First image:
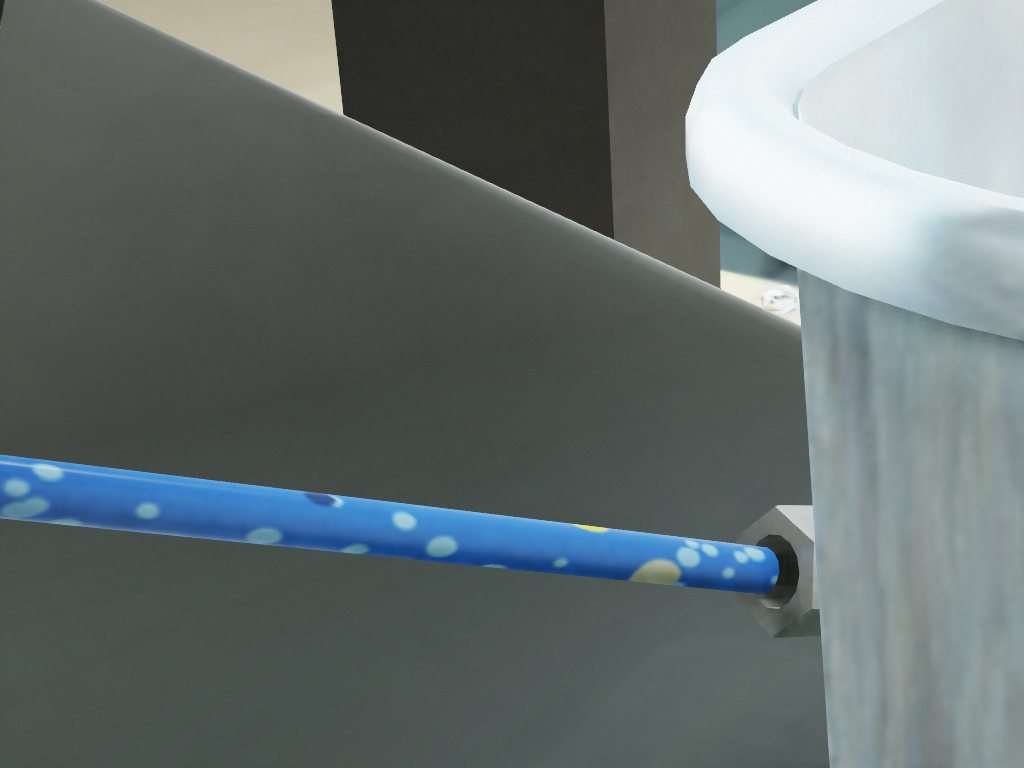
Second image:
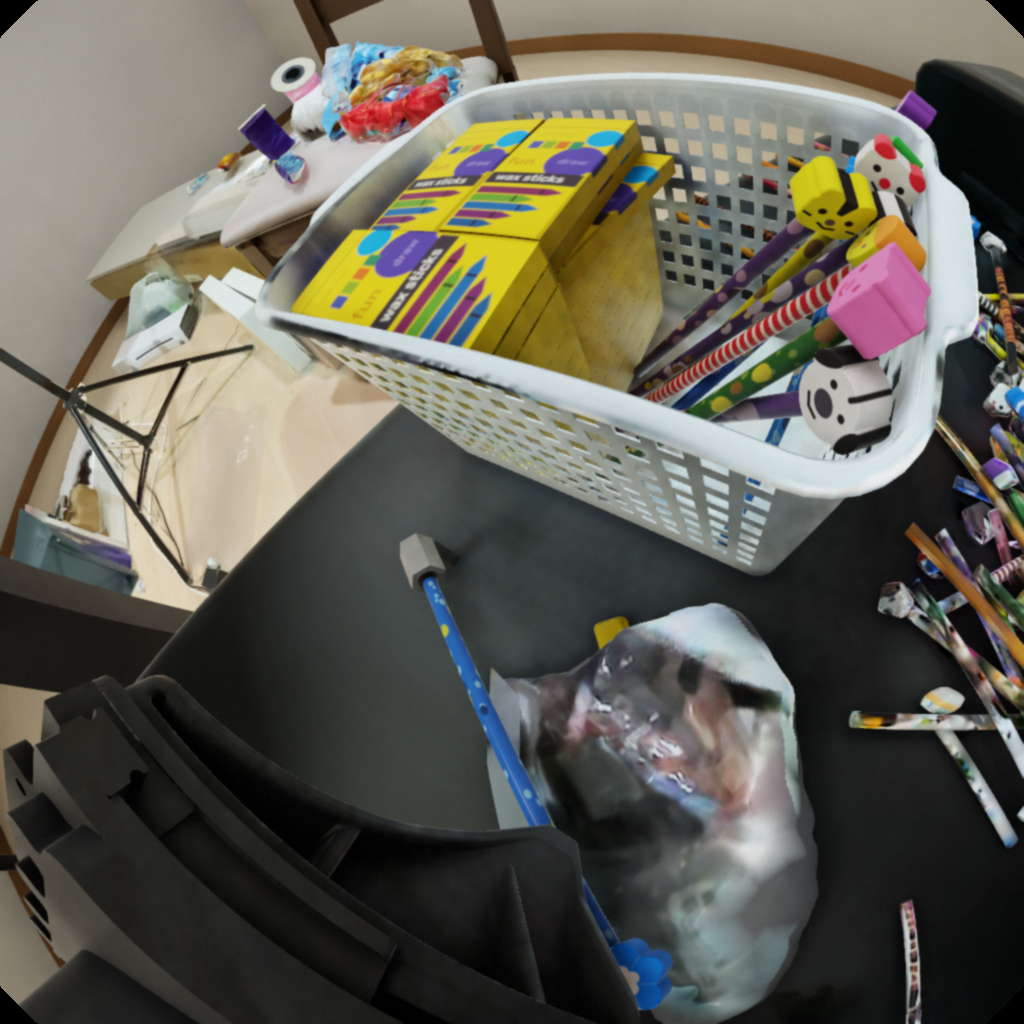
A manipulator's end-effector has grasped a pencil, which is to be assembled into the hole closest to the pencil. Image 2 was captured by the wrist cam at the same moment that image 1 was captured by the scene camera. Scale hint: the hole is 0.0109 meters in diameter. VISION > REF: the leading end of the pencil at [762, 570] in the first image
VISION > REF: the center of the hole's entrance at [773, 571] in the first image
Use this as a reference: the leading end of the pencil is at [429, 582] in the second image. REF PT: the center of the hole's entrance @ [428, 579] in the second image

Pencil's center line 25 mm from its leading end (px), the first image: [639, 557]
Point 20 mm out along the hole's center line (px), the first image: [668, 573]
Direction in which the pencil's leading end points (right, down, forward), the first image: [0.76, 0.13, 0.64]
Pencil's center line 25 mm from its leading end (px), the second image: [443, 616]
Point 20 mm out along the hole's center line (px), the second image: [441, 609]
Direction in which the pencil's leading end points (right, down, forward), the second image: [-0.38, -0.48, 0.79]
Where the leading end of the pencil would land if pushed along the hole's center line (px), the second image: [428, 579]
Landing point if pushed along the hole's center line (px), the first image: [772, 570]

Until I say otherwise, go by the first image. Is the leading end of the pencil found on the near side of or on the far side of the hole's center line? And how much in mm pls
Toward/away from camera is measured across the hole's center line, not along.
0 mm

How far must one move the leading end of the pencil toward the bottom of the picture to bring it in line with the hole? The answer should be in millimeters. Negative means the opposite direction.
0

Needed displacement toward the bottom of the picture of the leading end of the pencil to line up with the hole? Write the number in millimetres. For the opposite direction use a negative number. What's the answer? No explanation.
0

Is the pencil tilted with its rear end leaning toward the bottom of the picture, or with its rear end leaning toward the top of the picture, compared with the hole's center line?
Up

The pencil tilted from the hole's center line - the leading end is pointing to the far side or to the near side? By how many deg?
4.9° to the far side
